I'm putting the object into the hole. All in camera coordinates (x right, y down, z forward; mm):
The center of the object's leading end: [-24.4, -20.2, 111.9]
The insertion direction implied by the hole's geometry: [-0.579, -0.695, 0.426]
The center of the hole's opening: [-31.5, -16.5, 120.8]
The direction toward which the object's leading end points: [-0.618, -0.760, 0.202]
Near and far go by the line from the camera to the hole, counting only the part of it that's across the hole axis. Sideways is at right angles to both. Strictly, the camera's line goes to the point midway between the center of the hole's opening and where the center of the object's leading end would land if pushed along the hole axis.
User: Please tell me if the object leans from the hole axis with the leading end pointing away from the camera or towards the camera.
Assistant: Towards
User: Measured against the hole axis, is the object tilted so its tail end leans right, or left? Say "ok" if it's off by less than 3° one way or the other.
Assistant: ok
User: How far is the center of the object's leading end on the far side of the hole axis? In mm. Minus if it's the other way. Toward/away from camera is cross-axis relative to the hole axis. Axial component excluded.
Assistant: -8.2
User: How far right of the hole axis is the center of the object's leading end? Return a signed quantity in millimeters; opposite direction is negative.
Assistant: 7.0
